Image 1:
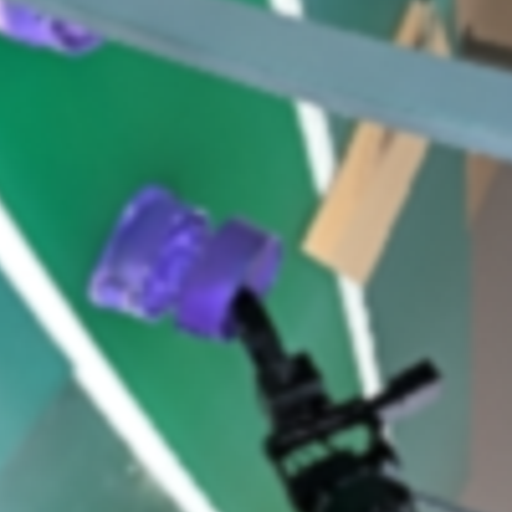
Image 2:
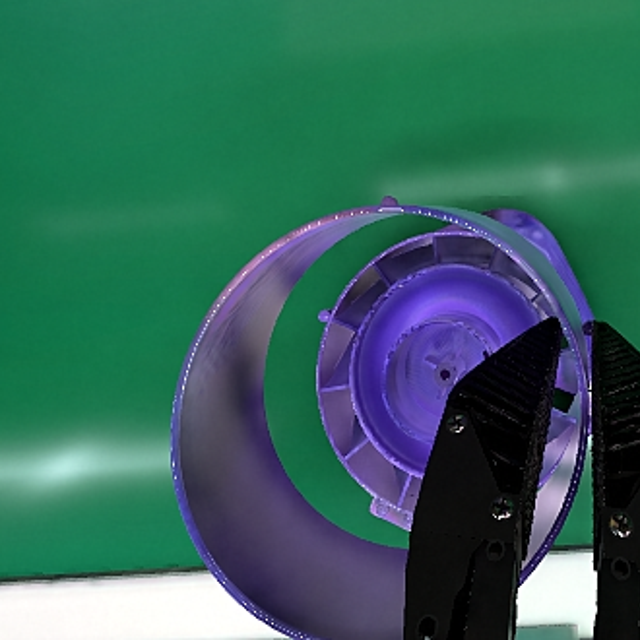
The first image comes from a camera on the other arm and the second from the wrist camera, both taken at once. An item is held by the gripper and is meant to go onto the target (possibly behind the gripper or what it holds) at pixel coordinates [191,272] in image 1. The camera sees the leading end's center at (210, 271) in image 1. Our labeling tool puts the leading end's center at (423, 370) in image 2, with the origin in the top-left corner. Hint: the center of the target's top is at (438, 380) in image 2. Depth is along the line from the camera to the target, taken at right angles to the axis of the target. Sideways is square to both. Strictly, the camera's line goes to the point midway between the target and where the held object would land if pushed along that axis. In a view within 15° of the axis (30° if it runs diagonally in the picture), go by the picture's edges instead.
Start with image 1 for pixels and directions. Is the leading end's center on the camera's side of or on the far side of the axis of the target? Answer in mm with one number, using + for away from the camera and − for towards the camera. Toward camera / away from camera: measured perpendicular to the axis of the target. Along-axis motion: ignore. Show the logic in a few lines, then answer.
Image 1: leading end at (210, 271), target at (191, 272)
Image 2: leading end at (423, 370), target at (438, 380)
Let g be the gap along the axis, d the offset away from image 1's camera, and s the offset downward in image 1
s ≈ -8.0 mm
In image 1 it looks 16.7 mm out along the axis: 0.93 g + 0.36 d = 16.7
In image 2 it looks 1.8 mm out along the axis: 0.36 g - 0.87 d + 0.33 s = 1.8
Solving: g = 17.2 mm, d = 2.0 mm
So: 2.0

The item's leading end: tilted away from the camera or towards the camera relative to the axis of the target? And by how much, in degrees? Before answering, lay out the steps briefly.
If it were straight, the item would be seen about 69° from end-on
It's seen about 73° from end-on
Its back end leans 73 - 69 = 4° away from the camera, so its leading end points towards the camera
So: 4° towards
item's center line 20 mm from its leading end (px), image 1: (227, 279)
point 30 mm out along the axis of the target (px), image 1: (216, 283)
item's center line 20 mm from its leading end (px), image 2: (409, 384)
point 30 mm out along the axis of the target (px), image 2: (414, 403)
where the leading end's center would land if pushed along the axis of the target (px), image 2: (436, 359)
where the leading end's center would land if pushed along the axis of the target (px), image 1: (195, 265)

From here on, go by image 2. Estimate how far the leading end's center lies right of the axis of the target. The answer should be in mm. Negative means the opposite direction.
-1.2
